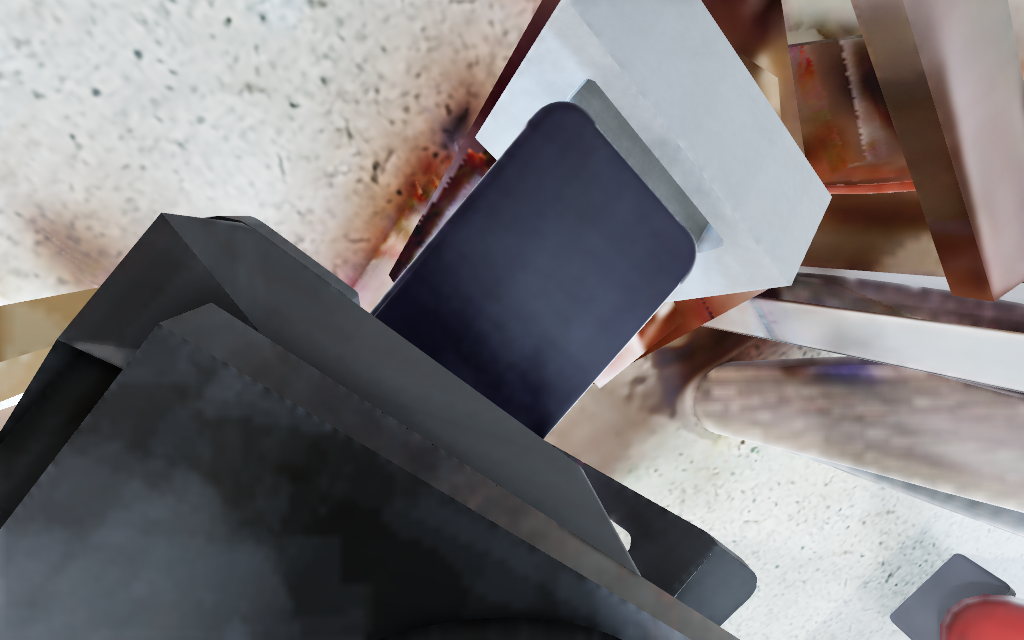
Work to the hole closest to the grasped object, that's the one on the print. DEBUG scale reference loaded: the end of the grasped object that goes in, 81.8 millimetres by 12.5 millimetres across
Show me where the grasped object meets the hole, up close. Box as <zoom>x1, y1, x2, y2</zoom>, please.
<zoom>400, 0, 960, 560</zoom>
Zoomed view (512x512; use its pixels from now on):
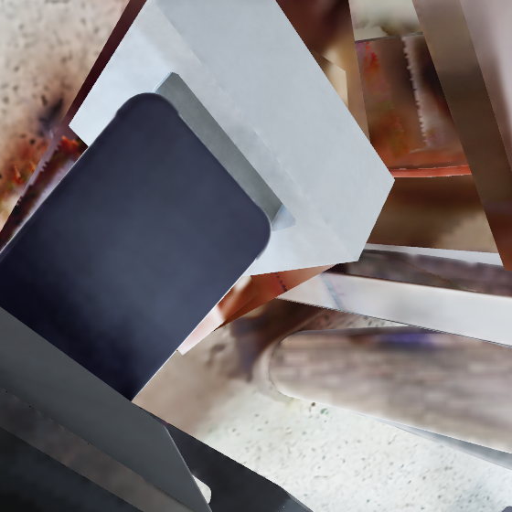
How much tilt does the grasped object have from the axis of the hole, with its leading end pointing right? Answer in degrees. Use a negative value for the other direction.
6
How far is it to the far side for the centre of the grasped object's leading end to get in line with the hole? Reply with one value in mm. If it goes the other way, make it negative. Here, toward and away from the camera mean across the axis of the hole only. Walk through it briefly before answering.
Leading end at (216, 161), hole at (226, 161)
Gap along the axis ≈ 14.9 mm
Pushed straight in, it lands at (233, 137)
Its miss has a component of 23.4 px to the near side
Scale that way ≈ 1.96 px/mm
Offset = 23.4 / 1.96 = 11.9 mm
So: 11.9
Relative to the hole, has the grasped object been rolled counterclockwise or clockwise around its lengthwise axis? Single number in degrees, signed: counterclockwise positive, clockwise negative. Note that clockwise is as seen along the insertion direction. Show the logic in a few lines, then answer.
Across its leading end, its midline runs from (158, 94) to (266, 219)
Matched to the hole, that would run from (157, 94) to (267, 219)
So it's rolled about 1° clockwise
So: -1
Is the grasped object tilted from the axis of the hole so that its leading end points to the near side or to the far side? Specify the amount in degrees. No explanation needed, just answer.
near side, 20 degrees
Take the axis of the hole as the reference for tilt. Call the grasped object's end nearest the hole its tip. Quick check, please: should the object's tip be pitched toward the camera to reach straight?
No
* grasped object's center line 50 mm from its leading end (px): (132, 258)
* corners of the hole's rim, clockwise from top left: (172, 67), (299, 224), (267, 233), (148, 93)
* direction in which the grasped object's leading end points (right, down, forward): [0.65, -0.76, -0.04]
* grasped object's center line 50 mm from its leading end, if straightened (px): (149, 254)
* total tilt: 20 degrees
